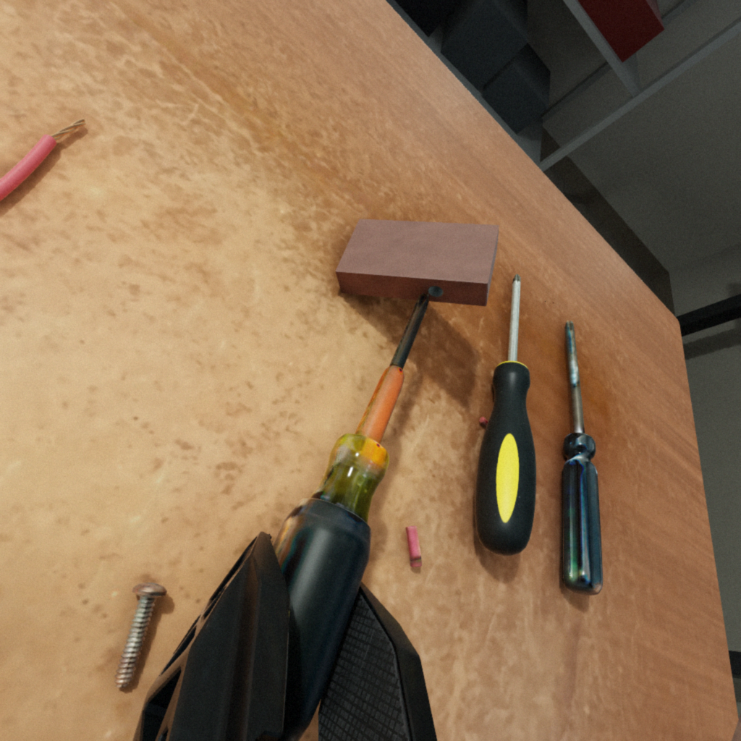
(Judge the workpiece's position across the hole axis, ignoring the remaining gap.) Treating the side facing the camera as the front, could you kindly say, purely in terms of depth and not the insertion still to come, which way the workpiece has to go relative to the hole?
Toward the front
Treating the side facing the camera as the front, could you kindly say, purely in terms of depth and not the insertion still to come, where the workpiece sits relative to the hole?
Behind it
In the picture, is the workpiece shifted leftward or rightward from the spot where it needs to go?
It's shifted leftward.
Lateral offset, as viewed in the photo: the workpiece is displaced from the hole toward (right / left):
Left
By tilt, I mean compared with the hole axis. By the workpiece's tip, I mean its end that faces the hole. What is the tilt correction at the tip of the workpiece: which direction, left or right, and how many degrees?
Left, 5°
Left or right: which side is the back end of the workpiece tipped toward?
Left
